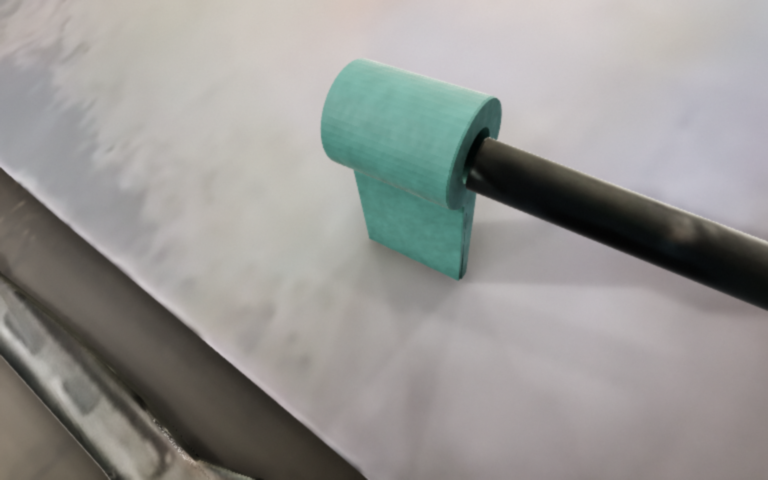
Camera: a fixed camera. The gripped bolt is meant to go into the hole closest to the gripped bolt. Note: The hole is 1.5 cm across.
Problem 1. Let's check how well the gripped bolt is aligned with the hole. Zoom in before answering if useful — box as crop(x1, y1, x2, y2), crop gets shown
crop(350, 0, 670, 320)
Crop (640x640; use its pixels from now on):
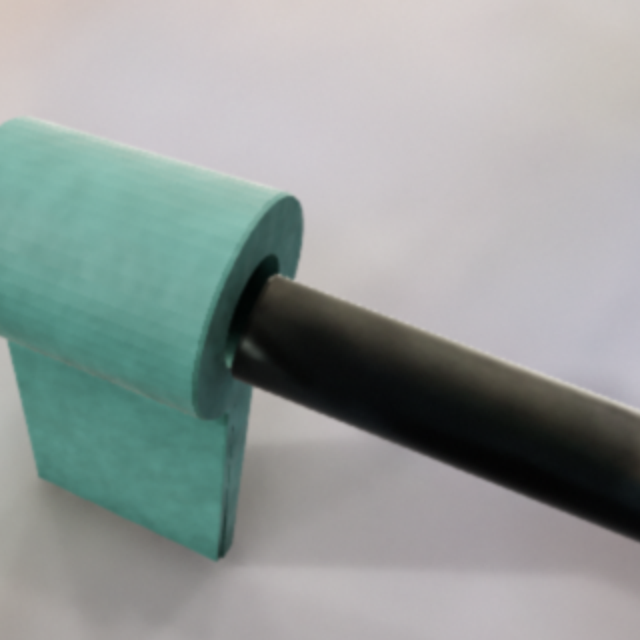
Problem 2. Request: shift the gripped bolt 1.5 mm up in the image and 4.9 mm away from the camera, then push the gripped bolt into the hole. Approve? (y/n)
No. Swing the gripped bolt's tail end 10° towards the camera, pivoting on its leading end. Then make that move, and slide it straight in.
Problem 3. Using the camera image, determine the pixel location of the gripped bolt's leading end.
(251, 325)
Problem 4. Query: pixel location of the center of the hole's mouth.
(252, 312)
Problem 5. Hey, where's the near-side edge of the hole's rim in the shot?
(235, 306)
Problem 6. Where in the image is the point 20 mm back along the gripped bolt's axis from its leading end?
(410, 387)
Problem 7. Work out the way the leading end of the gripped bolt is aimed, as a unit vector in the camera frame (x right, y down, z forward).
[-0.89, -0.40, 0.22]
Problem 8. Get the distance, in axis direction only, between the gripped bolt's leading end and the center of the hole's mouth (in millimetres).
1.8
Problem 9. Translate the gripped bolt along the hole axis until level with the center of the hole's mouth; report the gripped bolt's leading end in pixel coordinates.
(237, 320)
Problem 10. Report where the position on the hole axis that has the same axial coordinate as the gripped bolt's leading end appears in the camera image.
(265, 317)
